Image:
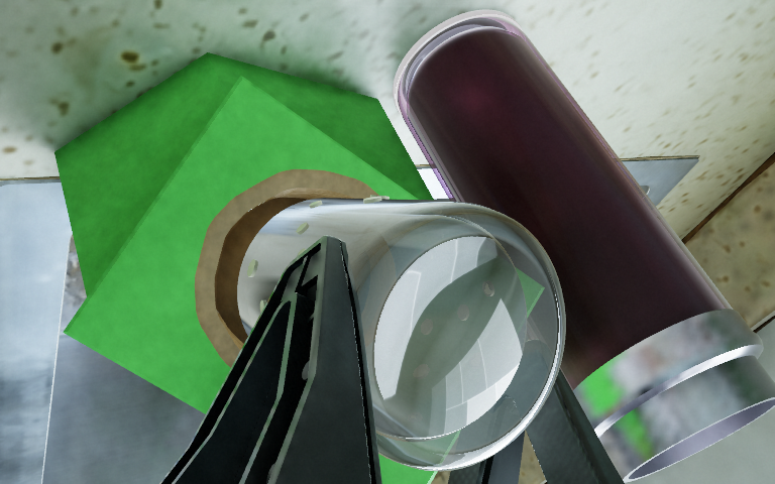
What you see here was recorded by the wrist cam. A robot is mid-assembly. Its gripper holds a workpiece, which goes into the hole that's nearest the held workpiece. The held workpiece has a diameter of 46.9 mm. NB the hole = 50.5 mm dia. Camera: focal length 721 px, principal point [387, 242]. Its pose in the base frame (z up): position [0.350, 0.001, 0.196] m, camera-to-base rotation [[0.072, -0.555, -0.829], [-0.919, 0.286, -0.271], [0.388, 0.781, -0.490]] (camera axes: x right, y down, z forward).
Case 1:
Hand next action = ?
Swing the workpiece's rear end 13 deg to the left and 6 deg toward the top of the picture, pivoting on its leading end. Then guide it straight in.
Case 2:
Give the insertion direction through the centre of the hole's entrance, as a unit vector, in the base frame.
[-0.82, -0.02, -0.57]
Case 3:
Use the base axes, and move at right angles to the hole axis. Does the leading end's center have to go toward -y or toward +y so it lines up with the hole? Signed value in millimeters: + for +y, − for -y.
0.0
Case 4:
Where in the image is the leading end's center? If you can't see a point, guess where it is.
[322, 286]
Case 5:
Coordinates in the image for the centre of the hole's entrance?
[312, 283]
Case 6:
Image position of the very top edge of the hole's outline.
[312, 186]
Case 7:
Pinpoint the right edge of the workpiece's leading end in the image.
[399, 282]
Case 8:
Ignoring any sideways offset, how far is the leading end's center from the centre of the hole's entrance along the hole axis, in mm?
Hard to tell from nearly end-on: roughly 7 to 27 mm. A side view would settle it.
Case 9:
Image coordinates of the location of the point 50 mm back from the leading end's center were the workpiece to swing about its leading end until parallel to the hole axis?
[371, 301]
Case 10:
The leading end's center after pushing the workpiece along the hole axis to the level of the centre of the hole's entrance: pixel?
[312, 283]
